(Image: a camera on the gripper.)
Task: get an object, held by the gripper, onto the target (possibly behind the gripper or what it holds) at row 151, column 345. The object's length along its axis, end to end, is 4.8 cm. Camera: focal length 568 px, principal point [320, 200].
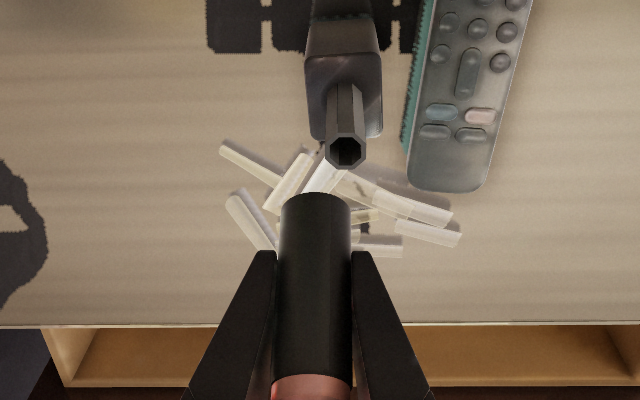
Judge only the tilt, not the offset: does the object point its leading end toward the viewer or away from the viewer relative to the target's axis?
toward
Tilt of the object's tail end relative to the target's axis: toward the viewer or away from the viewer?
away
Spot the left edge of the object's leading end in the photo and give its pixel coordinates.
[280, 214]
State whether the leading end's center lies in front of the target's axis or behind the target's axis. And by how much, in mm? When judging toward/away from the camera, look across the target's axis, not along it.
0 mm
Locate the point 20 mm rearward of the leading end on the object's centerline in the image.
[313, 286]
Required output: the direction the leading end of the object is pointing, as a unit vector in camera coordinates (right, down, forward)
[0.02, -0.77, 0.63]
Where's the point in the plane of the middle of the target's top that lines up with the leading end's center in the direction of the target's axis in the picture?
[319, 151]
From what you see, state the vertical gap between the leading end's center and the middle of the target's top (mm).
33
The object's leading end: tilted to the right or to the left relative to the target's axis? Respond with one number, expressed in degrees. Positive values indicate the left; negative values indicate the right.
0.6
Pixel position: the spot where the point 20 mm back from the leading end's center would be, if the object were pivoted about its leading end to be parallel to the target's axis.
[312, 266]
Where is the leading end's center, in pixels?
[315, 214]
